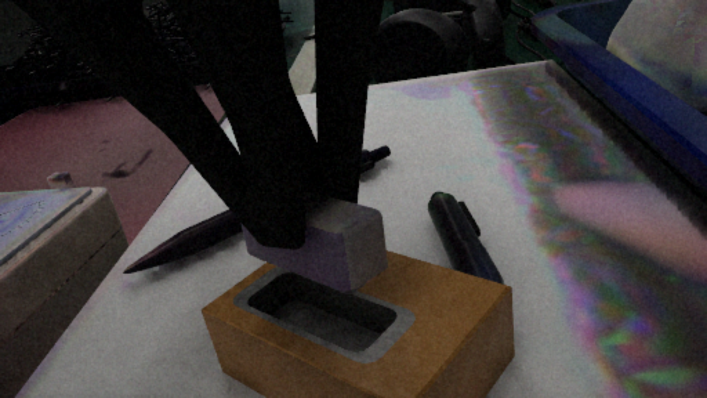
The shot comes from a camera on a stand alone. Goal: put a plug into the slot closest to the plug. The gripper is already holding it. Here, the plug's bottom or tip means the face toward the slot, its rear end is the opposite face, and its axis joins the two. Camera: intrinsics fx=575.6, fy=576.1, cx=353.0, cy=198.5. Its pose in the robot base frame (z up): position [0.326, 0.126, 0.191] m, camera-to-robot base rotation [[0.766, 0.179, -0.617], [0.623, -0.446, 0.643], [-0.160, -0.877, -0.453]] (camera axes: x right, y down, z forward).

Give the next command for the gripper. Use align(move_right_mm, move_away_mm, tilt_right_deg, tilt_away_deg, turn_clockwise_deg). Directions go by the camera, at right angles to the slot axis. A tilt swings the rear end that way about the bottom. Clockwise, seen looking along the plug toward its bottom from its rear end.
align(-1.6, -4.2, -3, -5, -4)
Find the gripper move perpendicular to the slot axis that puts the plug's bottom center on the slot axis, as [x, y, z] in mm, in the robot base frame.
[2.2, -3.9, 0.0]
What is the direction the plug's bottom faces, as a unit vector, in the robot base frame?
[0.04, -0.10, -0.99]
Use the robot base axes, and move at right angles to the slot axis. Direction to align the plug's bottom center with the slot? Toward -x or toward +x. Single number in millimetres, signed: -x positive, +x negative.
-2.2
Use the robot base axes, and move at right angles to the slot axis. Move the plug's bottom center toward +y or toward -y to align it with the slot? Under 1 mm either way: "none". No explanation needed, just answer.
-y
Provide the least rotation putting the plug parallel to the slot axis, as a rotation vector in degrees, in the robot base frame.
[6, 2, 0]
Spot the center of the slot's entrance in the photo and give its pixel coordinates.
(318, 307)
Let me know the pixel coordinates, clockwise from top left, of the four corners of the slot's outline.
(242, 302), (285, 270), (402, 313), (360, 356)
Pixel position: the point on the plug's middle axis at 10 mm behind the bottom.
(308, 227)
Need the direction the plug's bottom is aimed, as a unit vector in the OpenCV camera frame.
[0.13, 0.92, 0.36]
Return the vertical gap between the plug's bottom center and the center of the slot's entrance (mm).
9.5
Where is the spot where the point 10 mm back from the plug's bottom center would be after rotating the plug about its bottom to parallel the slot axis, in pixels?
(307, 229)
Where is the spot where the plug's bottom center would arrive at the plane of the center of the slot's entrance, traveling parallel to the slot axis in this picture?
(322, 296)
